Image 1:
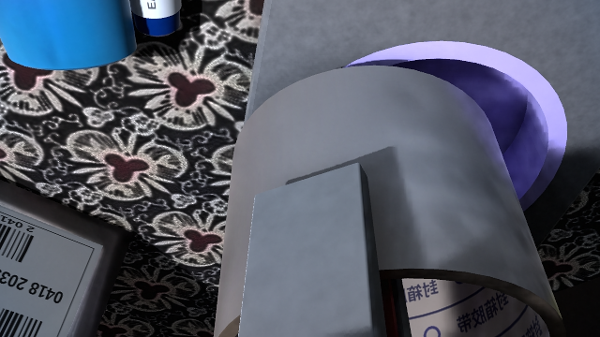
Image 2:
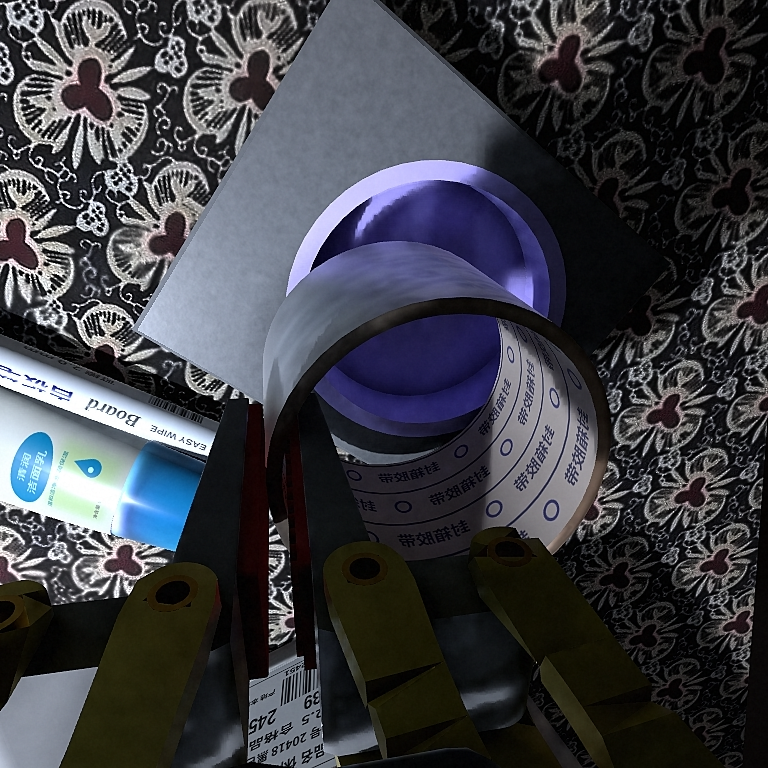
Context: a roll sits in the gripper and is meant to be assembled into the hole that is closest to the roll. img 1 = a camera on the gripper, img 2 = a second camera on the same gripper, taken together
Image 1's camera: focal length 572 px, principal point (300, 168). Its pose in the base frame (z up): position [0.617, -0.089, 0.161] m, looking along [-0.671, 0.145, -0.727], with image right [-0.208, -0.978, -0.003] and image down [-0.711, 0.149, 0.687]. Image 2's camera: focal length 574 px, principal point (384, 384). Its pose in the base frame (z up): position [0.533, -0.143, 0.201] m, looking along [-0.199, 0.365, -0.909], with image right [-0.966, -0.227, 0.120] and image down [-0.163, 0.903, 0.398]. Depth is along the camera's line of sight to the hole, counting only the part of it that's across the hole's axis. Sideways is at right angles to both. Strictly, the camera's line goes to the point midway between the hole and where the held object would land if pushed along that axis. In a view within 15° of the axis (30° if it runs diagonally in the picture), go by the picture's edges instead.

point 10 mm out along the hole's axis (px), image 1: (423, 186)
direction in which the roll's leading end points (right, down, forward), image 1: [-0.01, -0.74, 0.68]
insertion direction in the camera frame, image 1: [0.00, -0.69, 0.73]
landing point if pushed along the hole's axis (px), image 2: (387, 356)
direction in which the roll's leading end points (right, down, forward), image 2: [-0.19, -0.41, 0.89]
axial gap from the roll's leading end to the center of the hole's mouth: 8.4 mm
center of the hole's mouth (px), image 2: (429, 312)
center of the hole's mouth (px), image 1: (419, 164)

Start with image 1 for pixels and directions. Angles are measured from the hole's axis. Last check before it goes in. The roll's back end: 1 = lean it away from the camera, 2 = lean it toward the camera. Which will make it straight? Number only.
2

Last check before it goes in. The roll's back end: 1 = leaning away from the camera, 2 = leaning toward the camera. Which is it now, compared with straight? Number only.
1

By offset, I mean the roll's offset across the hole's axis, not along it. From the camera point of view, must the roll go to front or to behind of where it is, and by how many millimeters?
To behind, 10.1 mm

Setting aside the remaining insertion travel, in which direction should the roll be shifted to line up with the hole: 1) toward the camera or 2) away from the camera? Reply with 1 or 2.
2
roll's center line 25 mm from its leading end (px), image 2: (408, 401)
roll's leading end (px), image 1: (363, 169)

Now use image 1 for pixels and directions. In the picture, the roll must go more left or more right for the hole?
More right

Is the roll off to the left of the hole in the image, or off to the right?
It's off to the left.
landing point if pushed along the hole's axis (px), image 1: (361, 150)
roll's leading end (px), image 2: (391, 366)

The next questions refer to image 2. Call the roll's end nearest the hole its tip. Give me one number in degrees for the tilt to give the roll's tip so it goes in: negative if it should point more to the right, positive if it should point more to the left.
-2.9°

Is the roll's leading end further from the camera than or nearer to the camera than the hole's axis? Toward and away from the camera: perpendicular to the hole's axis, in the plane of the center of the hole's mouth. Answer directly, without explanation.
further

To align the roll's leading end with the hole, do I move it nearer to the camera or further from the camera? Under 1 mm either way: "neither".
nearer
